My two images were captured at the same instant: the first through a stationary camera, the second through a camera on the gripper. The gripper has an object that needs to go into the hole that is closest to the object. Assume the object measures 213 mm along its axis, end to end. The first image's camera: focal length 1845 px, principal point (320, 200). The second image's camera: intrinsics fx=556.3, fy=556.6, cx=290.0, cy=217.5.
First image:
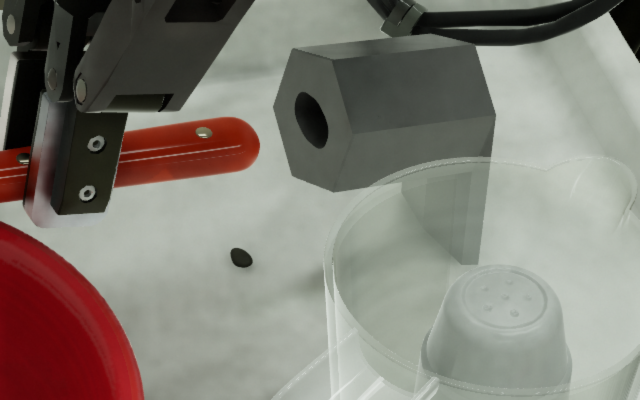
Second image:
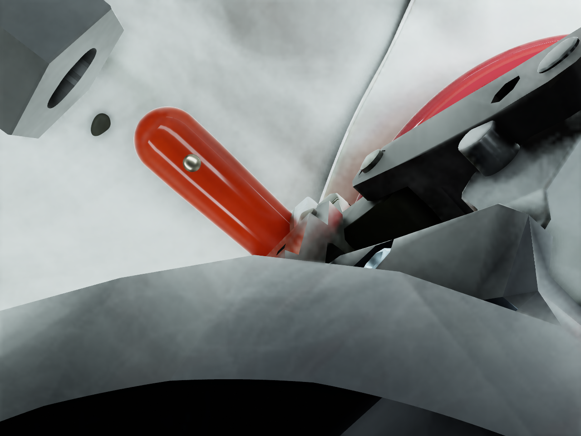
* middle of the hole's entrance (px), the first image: (311, 120)
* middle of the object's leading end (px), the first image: (257, 140)
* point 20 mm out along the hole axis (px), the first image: (248, 128)
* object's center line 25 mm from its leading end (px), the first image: (171, 152)
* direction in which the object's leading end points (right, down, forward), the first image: [0.90, -0.15, 0.40]
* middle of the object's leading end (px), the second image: (142, 117)
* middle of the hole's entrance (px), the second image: (72, 78)
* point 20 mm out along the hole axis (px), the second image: (139, 130)
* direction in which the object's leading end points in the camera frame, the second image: [-0.70, -0.65, -0.28]
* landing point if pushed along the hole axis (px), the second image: (81, 69)
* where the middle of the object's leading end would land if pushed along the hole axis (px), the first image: (314, 132)
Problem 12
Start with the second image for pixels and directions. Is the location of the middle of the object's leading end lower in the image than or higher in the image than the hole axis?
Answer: higher
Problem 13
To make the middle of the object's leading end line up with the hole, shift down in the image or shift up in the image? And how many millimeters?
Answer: down, 3.1 mm
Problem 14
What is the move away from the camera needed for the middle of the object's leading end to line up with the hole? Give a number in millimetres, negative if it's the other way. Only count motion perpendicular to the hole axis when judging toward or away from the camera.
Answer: -1.9
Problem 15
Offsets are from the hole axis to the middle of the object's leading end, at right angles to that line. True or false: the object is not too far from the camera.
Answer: False
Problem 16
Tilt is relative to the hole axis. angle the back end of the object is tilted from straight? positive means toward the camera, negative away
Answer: -6°
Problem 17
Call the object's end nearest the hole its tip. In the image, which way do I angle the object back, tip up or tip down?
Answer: Tip down
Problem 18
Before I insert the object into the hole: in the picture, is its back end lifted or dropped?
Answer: Dropped
